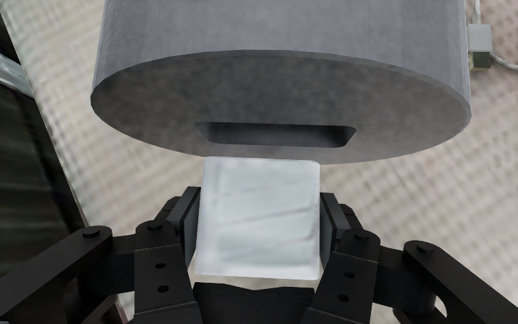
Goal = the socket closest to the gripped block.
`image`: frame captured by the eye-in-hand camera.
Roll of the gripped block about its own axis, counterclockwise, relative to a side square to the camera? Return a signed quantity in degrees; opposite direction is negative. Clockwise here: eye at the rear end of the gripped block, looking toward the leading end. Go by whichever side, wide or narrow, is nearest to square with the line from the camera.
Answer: 1

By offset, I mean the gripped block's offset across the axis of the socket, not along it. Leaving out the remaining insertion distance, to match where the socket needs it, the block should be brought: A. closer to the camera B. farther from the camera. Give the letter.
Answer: A

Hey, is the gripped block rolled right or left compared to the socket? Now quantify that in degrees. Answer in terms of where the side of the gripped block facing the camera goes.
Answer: right, 4°

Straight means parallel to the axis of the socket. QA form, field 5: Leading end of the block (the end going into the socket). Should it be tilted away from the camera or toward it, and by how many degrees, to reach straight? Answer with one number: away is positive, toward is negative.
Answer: -3°

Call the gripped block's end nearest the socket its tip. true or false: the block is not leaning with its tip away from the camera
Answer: false
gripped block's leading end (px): (261, 164)
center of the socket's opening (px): (274, 136)
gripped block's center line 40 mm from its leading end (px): (257, 251)
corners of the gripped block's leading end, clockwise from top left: (201, 154), (321, 159), (312, 172), (211, 168)
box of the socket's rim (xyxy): [190, 121, 359, 148]
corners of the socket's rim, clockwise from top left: (190, 121), (359, 126), (343, 148), (211, 143)
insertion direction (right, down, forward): [0.05, -0.98, 0.18]
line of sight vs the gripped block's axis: 77°
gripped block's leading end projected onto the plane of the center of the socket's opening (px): (262, 152)
